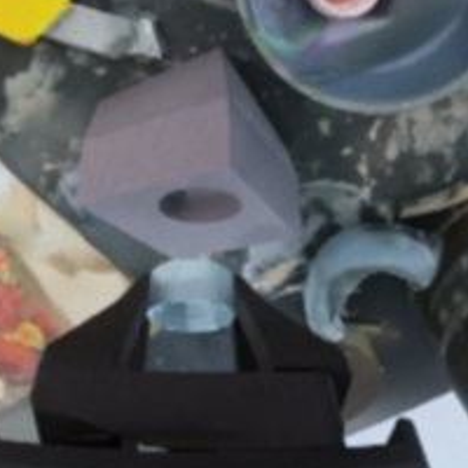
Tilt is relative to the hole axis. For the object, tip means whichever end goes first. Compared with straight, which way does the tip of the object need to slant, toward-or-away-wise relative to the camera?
Toward the camera

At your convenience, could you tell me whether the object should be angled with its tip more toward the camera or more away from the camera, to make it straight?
Toward

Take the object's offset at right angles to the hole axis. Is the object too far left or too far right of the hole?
left
